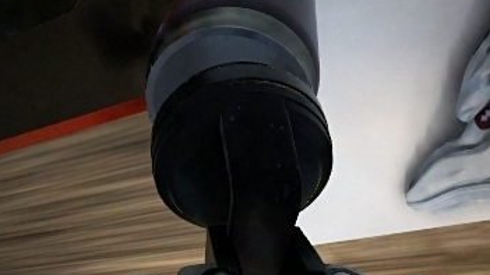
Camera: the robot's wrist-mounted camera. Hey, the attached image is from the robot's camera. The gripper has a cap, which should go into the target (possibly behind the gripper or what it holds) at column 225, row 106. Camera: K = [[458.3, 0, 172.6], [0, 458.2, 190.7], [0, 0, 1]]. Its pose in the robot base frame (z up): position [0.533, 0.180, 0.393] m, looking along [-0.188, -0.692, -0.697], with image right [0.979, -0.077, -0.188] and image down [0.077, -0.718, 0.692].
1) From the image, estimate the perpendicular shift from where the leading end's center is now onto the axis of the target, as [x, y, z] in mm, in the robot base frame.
[-5.1, 6.6, 0.0]
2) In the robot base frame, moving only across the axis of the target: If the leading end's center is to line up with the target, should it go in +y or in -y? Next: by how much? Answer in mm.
+y, 6.6 mm
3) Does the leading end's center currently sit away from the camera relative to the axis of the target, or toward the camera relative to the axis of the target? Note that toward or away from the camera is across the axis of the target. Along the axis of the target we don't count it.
away
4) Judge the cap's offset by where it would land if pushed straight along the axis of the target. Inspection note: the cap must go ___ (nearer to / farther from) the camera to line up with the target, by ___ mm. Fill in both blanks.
Nearer to, 5.8 mm
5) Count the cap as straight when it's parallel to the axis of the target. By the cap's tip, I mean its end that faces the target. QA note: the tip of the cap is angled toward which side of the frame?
Left
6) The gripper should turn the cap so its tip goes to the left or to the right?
So the tip goes to the right.
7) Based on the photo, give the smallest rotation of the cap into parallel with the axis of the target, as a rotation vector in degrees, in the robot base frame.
[-3, -11, 0]
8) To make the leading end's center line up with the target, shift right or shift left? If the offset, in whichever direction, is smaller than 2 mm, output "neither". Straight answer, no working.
left
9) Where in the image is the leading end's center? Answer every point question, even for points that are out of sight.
(234, 127)
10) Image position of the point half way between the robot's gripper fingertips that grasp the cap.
(249, 249)
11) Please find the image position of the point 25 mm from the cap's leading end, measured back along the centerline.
(240, 164)
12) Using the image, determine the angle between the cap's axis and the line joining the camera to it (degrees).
40 deg
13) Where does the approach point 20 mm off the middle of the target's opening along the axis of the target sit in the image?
(220, 131)
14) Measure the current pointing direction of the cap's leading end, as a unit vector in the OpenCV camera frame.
[-0.01, -0.73, 0.68]
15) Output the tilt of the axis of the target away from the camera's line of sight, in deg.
34 deg
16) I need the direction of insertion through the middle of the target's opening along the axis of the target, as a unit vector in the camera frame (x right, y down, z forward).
[0.19, -0.69, 0.70]
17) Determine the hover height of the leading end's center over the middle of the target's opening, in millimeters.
7.6 mm
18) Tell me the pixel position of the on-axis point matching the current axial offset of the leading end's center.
(223, 115)
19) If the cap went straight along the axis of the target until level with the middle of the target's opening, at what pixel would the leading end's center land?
(236, 118)
